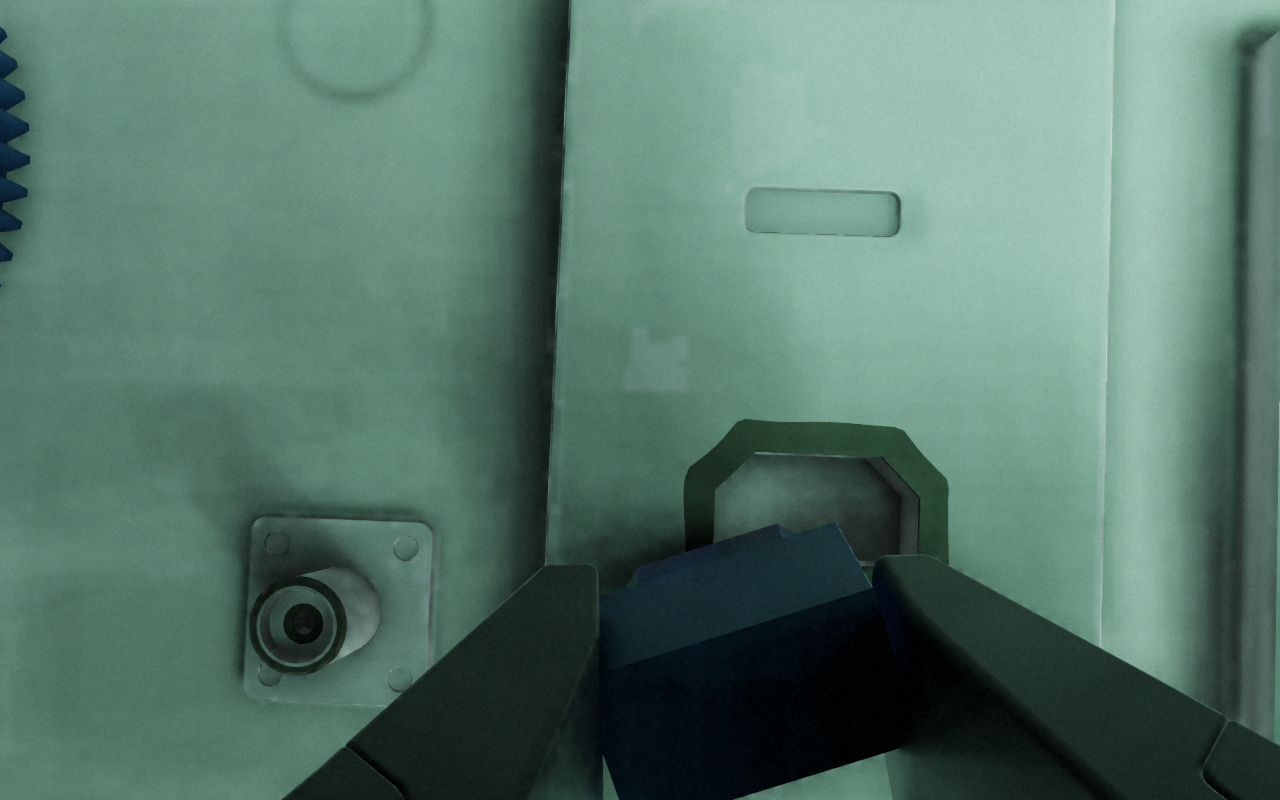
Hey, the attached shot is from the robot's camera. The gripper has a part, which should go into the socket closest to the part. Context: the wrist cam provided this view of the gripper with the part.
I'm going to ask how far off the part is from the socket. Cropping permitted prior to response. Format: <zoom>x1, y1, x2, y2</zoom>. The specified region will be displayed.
<zoom>460, 60, 1200, 800</zoom>
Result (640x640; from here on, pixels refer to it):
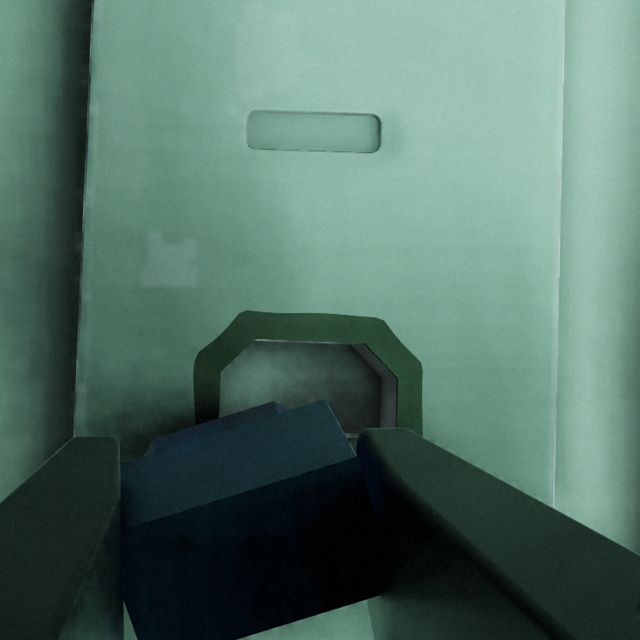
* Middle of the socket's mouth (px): (310, 388)
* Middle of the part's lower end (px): (224, 455)
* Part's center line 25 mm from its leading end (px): (248, 554)
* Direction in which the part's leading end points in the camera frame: [-0.02, -0.20, 0.98]
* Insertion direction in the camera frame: [0.03, 0.06, 1.00]
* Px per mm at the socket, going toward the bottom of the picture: 9.6

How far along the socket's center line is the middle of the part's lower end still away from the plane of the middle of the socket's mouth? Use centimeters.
Unclear when looking along the axis: probably 0.30 to 1.80 cm. A look from the side would settle it.
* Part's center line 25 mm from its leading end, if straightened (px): (233, 477)
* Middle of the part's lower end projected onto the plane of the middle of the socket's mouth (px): (223, 451)

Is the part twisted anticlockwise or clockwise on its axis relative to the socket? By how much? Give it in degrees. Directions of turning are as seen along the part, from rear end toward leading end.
Anticlockwise, 22 degrees

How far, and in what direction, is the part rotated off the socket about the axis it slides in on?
22 degrees counterclockwise

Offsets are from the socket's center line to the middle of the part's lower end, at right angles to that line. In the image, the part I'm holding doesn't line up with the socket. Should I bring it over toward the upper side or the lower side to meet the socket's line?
upper

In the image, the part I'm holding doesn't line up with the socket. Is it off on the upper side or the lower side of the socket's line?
lower

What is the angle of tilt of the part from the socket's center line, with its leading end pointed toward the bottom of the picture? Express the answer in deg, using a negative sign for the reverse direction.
-15

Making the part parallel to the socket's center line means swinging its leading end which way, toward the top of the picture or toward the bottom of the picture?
Down
